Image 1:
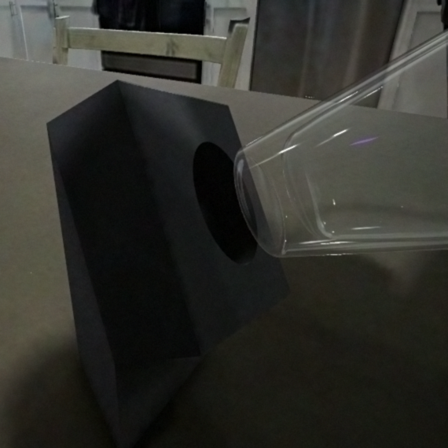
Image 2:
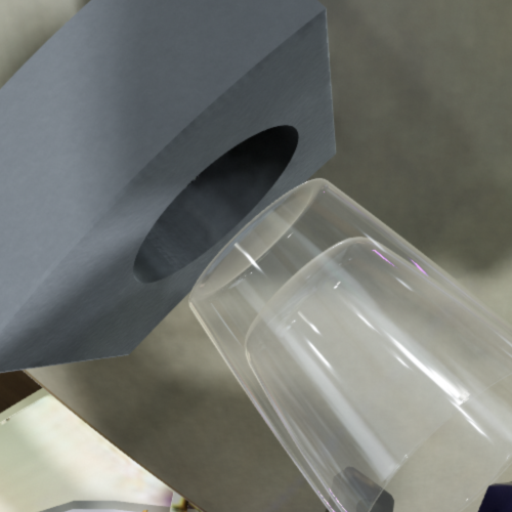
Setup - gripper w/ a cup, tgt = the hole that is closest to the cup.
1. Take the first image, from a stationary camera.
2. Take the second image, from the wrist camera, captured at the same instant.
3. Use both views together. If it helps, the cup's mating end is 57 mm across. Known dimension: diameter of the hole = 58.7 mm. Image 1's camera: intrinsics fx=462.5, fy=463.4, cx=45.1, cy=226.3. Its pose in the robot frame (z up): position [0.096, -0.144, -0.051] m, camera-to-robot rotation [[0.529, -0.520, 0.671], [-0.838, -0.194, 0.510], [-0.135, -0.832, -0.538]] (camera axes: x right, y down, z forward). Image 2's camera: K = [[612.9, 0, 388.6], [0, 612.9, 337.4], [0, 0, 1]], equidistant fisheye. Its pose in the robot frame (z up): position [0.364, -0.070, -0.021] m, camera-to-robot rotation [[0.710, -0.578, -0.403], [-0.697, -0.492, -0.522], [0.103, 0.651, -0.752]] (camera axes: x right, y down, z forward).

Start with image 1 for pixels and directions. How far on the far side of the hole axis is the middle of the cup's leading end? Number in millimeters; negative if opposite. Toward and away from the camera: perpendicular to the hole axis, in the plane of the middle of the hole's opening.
+0.7
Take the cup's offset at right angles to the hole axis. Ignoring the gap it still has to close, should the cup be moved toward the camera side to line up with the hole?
Yes
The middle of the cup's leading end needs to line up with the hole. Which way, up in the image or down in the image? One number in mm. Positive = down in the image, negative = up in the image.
-4.2
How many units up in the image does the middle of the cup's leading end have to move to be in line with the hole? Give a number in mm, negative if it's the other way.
+4.2
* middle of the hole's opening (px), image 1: [227, 201]
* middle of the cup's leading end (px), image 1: [260, 201]
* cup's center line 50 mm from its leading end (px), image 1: [397, 161]
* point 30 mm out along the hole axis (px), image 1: [296, 179]
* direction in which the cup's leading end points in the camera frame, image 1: [-0.68, 0.26, 0.69]
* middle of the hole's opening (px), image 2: [218, 206]
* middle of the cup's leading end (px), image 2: [255, 241]
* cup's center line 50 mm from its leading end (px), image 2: [381, 375]
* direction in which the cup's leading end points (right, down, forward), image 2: [-0.68, -0.73, -0.07]
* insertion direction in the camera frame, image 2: [-0.69, -0.72, -0.06]
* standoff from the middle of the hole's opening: 13.4 mm
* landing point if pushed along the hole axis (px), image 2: [223, 207]
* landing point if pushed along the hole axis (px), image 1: [231, 210]
